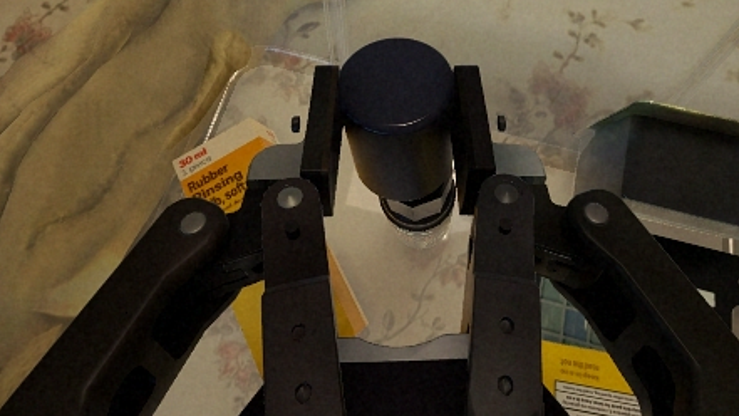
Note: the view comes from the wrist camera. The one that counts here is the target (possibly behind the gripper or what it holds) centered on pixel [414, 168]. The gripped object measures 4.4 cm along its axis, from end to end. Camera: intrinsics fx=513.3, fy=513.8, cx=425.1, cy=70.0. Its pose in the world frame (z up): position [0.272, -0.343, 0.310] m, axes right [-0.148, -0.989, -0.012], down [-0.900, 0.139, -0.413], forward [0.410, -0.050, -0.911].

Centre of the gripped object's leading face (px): (403, 154)
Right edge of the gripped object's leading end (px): (453, 154)
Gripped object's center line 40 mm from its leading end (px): (395, 87)
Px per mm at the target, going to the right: 2.7
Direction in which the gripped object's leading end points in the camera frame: [0.03, 0.61, 0.79]
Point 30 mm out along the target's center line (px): (411, 145)
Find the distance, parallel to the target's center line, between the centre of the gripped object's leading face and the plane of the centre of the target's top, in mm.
Hard to tell from nearly end-on: about 6 to 26 mm. A look from the side would settle it.
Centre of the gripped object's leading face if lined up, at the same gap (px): (413, 159)
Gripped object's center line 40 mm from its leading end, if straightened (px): (396, 116)
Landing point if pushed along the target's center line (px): (405, 163)
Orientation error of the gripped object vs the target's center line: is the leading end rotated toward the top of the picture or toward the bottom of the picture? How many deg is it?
Down, 13°
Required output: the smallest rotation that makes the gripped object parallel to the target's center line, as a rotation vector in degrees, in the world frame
[-1, -13, 0]
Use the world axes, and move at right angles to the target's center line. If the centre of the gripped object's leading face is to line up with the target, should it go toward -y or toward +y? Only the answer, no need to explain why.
-y
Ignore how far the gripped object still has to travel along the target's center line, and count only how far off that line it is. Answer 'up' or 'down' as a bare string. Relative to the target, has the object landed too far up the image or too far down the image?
up
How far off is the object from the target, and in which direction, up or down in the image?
2 mm up
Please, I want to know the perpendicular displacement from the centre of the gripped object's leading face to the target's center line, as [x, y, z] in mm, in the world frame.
[-2.3, -3.0, 0.0]
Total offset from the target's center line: 4 mm
